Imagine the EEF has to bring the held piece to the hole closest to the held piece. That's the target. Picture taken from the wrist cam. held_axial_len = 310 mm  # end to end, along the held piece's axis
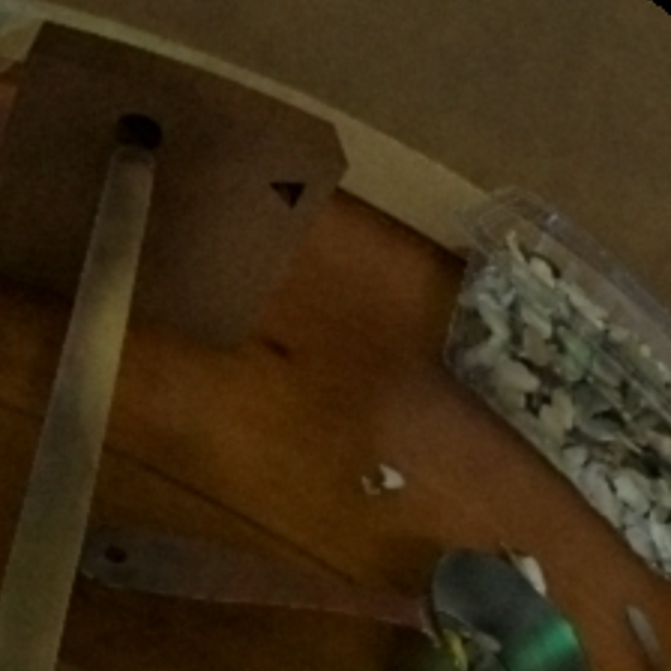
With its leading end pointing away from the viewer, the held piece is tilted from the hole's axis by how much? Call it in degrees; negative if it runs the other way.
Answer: -8
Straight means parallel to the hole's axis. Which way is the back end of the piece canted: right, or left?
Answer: It's canted left.
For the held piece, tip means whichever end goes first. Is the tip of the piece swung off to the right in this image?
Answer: Yes.
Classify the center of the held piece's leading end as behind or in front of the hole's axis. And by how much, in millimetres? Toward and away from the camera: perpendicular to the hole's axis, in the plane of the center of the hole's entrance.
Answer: 3.0 mm behind
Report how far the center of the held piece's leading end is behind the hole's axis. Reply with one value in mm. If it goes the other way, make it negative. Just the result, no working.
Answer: +3.0
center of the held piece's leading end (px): (133, 157)
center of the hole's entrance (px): (137, 133)
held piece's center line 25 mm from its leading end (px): (125, 197)
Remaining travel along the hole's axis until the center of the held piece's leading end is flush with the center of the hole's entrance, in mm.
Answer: Unclear from this far: roughly 0 to 19 mm. A closer look would help.
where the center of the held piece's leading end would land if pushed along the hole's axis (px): (136, 141)
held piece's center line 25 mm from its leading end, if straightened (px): (129, 188)
